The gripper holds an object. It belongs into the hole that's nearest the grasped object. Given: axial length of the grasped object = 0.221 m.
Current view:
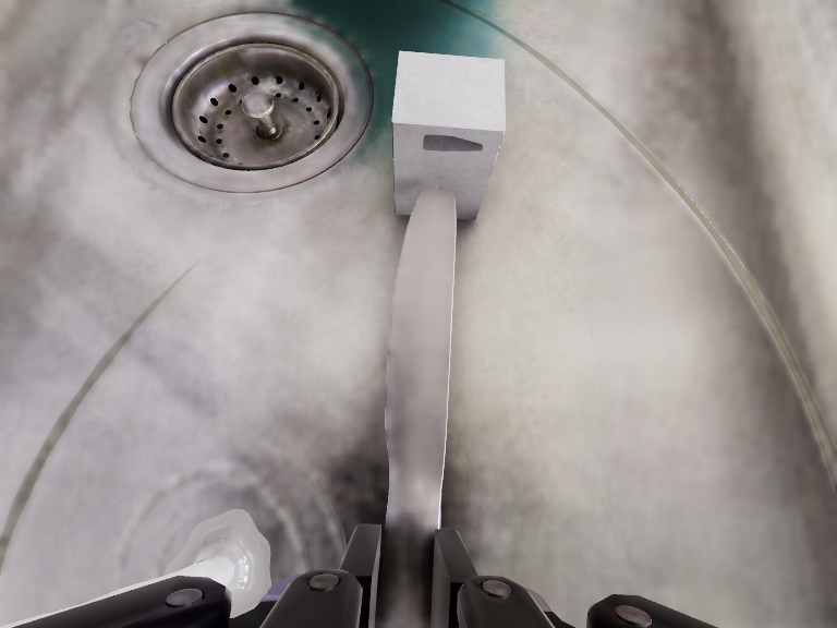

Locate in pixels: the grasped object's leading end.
(436, 185)
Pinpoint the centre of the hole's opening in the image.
(452, 144)
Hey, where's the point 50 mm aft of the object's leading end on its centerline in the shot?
(427, 321)
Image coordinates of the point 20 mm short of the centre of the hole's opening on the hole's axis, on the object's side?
(450, 196)
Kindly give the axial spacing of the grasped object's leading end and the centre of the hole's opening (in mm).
7.5 mm
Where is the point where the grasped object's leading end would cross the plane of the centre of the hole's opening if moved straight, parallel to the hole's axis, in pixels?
(437, 167)
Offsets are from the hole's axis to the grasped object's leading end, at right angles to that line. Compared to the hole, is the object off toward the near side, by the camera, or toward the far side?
Toward the far side, 11.3 mm.
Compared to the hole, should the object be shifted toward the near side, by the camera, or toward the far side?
Toward the near side, 11.3 mm.
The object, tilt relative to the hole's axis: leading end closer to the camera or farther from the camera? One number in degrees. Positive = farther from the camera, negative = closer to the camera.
-0.1
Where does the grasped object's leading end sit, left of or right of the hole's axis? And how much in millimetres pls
left, 4.8 mm
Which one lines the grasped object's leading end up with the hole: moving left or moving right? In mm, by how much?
right, 4.8 mm
